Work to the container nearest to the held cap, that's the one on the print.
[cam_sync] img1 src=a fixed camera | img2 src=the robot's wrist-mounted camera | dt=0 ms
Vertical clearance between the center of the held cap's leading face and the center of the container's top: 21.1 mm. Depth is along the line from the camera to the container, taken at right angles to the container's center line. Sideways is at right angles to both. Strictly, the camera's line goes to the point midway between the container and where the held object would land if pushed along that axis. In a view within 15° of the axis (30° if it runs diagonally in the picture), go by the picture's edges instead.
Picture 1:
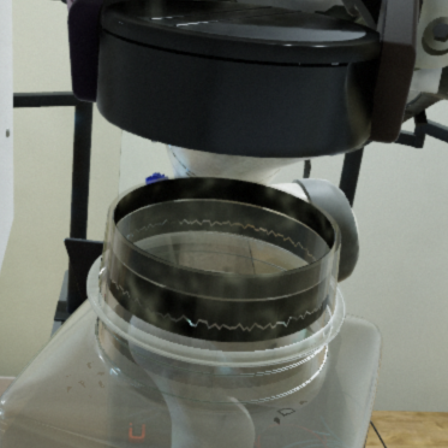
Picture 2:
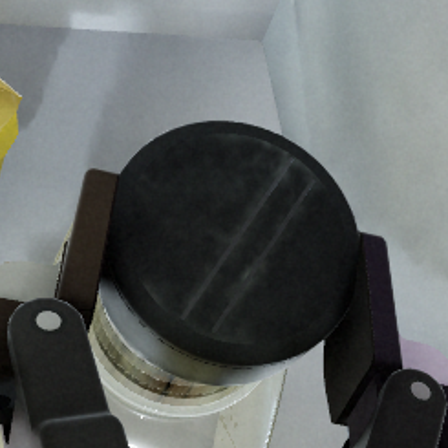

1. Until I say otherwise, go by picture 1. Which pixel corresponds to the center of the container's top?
[224, 219]
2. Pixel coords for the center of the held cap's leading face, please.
[232, 116]
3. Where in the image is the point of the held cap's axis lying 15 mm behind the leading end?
[241, 41]
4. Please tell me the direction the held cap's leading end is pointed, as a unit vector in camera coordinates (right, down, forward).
[-0.09, 0.93, 0.36]
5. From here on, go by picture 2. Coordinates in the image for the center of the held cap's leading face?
[217, 268]
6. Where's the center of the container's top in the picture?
[194, 289]
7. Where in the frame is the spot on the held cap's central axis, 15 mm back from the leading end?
[234, 242]
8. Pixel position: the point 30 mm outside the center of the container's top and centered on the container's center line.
[224, 234]
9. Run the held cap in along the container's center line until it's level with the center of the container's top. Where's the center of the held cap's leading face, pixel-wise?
[196, 303]
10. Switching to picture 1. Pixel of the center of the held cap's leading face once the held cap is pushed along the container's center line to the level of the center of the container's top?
[221, 212]
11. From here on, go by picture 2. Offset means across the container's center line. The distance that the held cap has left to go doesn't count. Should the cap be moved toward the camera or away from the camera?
away from the camera
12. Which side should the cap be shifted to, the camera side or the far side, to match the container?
The far side, 3 mm.
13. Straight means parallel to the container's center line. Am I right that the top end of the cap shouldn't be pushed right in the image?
Yes
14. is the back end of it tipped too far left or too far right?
right
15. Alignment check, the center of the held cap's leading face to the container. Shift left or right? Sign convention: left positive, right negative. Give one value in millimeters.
2
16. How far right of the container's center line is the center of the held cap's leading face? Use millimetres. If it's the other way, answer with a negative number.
2
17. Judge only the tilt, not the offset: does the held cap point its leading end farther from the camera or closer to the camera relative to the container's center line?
Farther
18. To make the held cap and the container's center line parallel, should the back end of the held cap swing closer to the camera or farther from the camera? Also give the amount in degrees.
Farther, 4°
